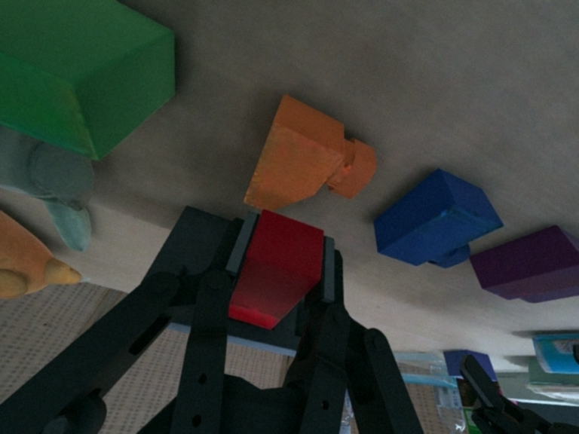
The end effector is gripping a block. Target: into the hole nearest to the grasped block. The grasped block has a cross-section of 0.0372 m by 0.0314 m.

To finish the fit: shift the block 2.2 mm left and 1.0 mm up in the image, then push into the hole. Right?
Not yet. That move goes the wrong way. Tilt the block's back end 4° right and 5° down in the image, pivoting on its leading end. Turn it 3° counterclockwise, as seen from its back end. Move the block 2.2 mm right and 1.0 mm up in the image. Then push it straight in.
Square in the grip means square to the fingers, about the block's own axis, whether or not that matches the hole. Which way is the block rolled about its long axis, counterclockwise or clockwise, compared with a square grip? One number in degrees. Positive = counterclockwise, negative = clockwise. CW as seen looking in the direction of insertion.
-2
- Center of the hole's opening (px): [255, 303]
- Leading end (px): [254, 303]
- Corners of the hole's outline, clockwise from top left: [239, 277], [280, 290], [273, 330], [226, 318]
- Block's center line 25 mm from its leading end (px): [260, 291]
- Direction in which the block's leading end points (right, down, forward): [-0.31, 0.63, 0.71]
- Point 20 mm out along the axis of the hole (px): [263, 297]
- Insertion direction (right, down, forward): [-0.39, 0.54, 0.75]
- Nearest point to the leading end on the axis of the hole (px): [256, 302]
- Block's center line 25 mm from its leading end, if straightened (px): [263, 295]
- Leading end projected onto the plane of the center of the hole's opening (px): [253, 304]
